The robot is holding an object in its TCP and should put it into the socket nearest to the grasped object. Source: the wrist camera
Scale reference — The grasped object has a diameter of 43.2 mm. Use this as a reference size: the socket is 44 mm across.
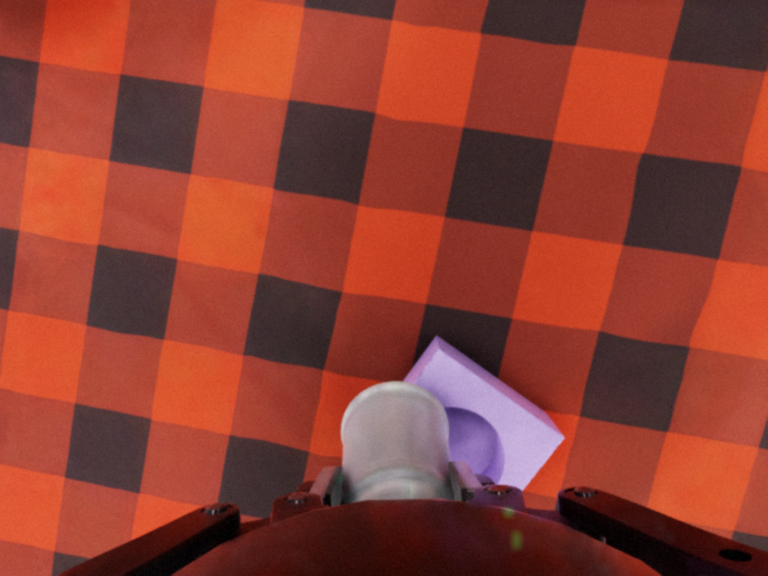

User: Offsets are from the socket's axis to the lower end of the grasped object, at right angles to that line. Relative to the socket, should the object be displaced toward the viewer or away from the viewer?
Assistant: Away from the viewer
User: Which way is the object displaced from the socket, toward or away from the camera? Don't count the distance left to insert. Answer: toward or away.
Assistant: toward
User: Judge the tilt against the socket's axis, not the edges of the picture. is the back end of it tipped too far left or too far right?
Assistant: right
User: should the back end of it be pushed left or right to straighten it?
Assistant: left
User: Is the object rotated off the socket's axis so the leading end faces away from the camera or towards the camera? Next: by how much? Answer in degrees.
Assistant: 12.9° towards
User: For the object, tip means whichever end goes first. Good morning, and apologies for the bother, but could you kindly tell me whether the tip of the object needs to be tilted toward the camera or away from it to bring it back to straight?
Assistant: Away
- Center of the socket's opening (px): [451, 458]
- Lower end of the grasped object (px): [394, 427]
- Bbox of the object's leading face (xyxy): [341, 380, 447, 472]
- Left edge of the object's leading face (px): [341, 429]
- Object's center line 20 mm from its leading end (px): [396, 460]
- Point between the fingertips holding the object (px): [398, 492]
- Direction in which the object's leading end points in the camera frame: [-0.01, -0.31, 0.95]
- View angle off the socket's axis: 24.6°
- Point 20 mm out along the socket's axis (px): [454, 482]
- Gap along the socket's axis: 6.2 mm
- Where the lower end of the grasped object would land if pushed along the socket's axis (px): [395, 422]
